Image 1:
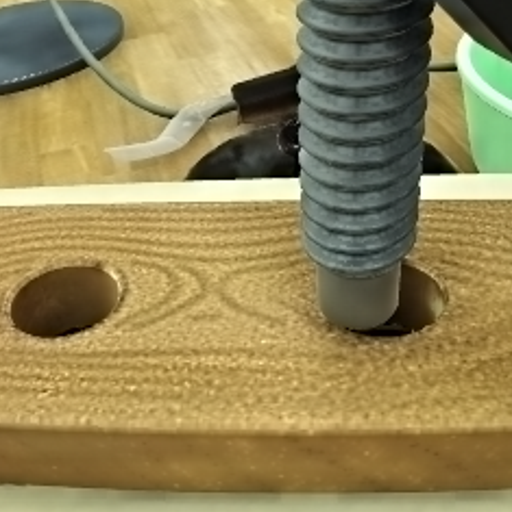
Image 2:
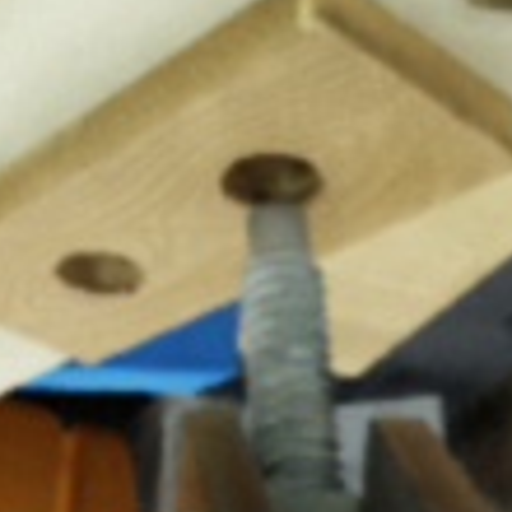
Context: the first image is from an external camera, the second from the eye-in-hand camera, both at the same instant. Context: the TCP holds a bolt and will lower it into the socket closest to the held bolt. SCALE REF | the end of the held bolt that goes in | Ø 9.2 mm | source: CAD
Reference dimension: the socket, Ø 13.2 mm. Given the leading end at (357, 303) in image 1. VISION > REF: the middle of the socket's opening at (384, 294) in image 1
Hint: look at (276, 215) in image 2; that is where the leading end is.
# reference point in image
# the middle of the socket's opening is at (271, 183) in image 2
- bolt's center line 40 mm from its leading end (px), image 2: (299, 495)
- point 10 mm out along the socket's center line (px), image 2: (270, 246)
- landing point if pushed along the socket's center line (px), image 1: (357, 318)
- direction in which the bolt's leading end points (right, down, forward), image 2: [0.02, -0.87, 0.50]
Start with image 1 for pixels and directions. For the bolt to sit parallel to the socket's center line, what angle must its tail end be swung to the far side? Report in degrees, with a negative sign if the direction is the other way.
5
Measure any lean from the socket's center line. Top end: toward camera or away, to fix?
away
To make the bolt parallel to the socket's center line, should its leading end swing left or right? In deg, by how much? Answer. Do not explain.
right, 2°
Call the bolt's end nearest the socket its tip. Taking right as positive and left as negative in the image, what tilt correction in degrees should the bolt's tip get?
2°
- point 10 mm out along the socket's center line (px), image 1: (384, 218)
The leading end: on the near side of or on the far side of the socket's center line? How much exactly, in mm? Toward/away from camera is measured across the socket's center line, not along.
near side, 4 mm
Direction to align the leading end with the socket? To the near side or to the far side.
far side
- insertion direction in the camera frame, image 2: [0.10, -0.85, 0.52]
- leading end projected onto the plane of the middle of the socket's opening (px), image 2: (276, 203)
